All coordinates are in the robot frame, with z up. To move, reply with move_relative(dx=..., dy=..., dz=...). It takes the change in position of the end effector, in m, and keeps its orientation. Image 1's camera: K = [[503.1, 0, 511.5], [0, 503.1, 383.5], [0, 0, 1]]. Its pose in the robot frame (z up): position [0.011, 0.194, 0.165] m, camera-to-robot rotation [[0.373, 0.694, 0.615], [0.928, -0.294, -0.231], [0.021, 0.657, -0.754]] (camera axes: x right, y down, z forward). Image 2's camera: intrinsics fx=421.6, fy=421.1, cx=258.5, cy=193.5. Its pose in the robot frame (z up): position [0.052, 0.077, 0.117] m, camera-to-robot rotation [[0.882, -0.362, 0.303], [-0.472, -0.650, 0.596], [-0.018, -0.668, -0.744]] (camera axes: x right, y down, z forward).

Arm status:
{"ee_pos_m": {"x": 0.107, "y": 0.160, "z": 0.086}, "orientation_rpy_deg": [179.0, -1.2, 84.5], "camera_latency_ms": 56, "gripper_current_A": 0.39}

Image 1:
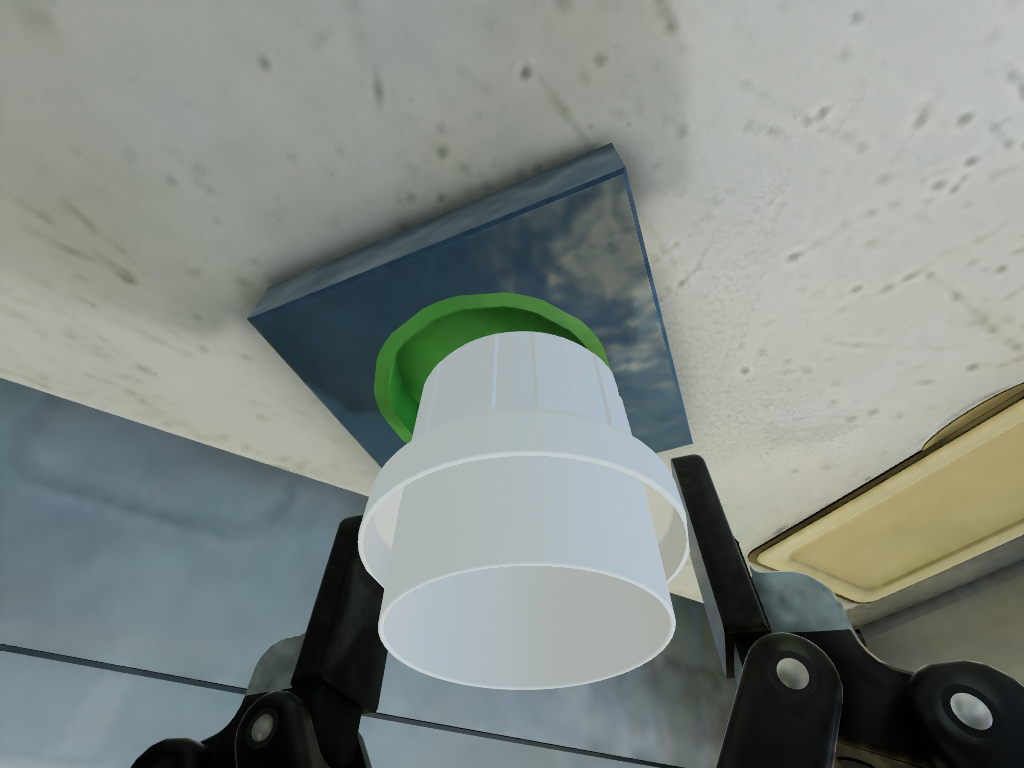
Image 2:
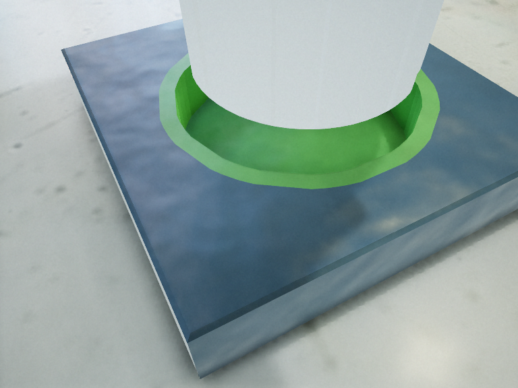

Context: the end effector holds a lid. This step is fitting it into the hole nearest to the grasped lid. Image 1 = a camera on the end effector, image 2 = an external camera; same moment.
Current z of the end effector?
0.086
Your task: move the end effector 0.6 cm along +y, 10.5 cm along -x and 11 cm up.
move_relative(dx=-0.105, dy=0.006, dz=0.110)
